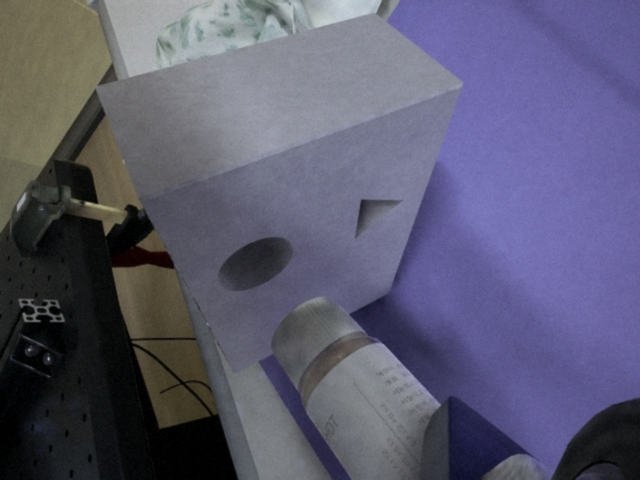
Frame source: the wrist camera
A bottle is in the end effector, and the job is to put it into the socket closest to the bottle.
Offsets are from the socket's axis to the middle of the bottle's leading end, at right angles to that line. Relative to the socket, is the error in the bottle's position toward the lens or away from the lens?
Toward the lens

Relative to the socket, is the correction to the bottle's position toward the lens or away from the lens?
Away from the lens

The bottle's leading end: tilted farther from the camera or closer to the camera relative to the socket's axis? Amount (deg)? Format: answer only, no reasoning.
9 deg farther

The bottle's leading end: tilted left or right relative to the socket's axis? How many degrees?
8 deg left

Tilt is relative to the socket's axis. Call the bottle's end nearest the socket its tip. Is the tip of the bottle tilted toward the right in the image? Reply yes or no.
no
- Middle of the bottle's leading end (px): [304, 326]
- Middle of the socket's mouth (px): [256, 265]
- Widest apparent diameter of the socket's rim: 83 px
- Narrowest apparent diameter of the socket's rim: 42 px
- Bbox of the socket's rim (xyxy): [217, 237, 293, 291]
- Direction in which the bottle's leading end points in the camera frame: [-0.58, -0.56, 0.59]
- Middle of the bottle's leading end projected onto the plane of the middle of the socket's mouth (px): [255, 239]
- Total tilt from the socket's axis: 12 deg
